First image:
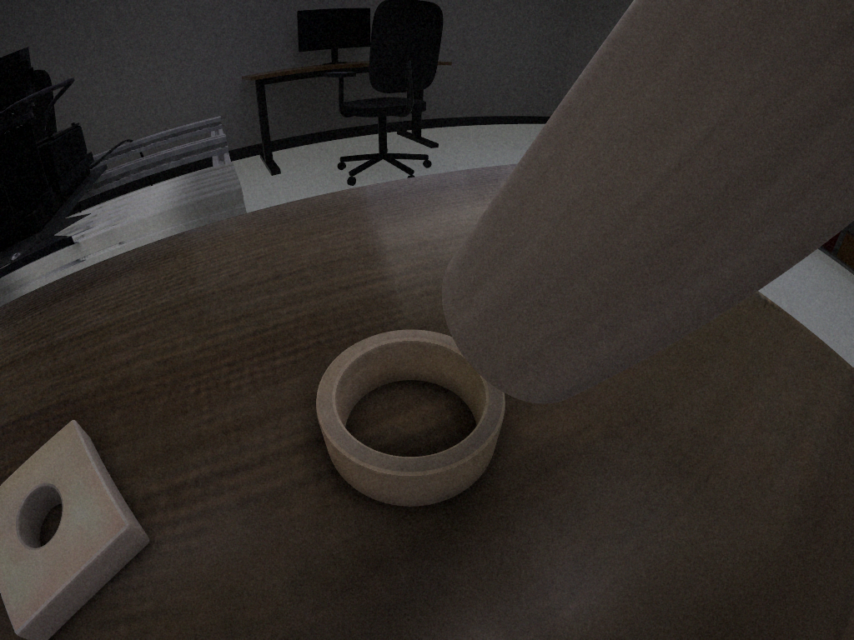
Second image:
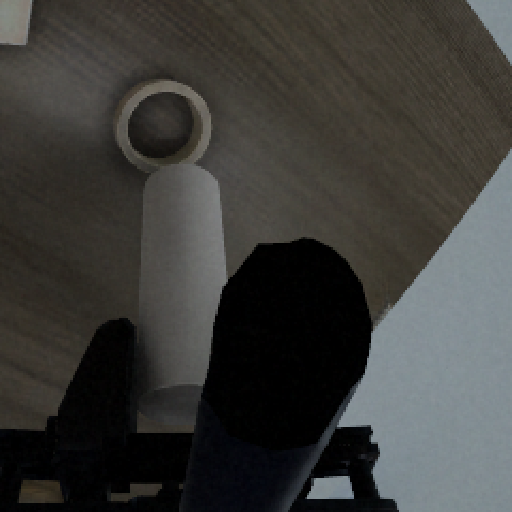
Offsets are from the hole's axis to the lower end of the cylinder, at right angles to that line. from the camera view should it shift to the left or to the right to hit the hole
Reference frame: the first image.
to the left
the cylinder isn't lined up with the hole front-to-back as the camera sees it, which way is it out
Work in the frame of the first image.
forward, toward the camera
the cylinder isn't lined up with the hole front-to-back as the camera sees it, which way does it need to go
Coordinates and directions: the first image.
back, away from the camera
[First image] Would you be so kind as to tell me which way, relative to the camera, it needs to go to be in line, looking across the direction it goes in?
Away from the camera
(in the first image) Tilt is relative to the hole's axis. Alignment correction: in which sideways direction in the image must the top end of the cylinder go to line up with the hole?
Left
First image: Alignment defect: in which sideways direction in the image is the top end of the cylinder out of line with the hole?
Right
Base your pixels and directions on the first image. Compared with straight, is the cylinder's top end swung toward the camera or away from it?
The top end is swung toward the camera.
